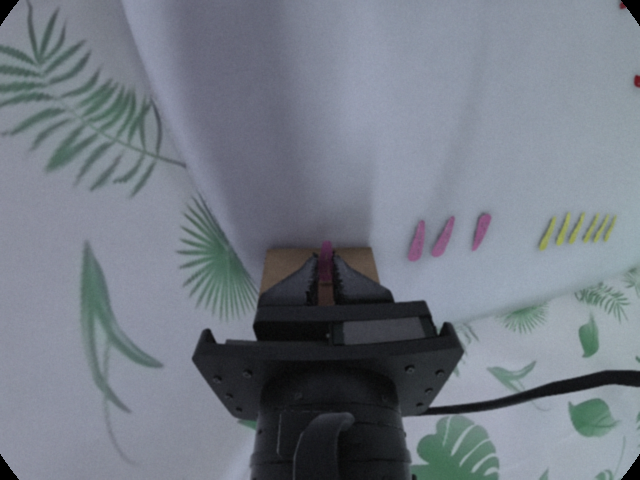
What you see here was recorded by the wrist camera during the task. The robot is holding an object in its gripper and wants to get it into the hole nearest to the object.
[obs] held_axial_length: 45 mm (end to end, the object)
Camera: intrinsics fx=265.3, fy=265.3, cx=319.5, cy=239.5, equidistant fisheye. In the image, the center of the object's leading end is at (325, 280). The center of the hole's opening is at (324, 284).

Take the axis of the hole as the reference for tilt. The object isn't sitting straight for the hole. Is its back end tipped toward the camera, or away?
Toward
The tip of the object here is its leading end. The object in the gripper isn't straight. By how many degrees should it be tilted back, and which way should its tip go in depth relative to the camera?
10.4°, tip toward the camera
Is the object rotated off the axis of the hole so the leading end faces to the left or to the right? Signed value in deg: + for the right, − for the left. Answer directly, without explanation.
-1.3
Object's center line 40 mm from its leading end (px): (326, 247)
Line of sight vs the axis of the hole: 40.3°
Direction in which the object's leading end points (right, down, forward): [-0.01, 0.64, 0.77]
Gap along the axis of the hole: 2.0 mm
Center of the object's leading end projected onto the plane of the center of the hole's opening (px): (325, 282)
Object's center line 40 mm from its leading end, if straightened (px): (325, 239)
